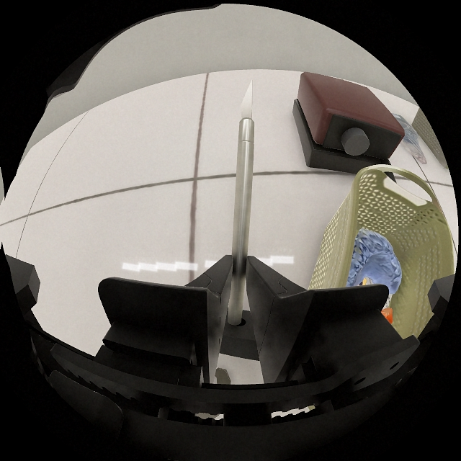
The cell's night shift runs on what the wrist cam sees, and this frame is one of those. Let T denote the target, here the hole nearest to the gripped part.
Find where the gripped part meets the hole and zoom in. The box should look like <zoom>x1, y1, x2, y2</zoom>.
<zoom>180, 260, 280, 360</zoom>
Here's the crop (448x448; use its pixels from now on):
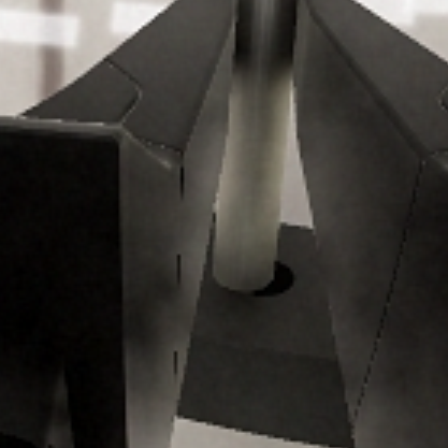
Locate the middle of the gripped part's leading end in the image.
[242, 277]
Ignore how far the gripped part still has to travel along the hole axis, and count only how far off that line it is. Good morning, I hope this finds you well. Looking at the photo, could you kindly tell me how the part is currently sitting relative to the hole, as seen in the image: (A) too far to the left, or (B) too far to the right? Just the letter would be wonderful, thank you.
A
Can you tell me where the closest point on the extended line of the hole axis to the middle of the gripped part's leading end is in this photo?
[262, 269]
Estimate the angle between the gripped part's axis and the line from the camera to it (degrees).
52.5
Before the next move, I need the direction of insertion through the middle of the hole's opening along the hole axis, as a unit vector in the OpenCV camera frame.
[-0.06, 0.99, 0.14]
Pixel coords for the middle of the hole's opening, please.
[261, 276]
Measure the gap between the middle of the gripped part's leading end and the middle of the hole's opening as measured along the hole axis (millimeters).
1
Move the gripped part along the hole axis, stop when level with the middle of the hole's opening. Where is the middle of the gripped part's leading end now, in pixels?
[242, 284]
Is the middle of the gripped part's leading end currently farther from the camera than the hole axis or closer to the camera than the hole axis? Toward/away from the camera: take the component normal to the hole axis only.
closer
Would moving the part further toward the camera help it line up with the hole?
No
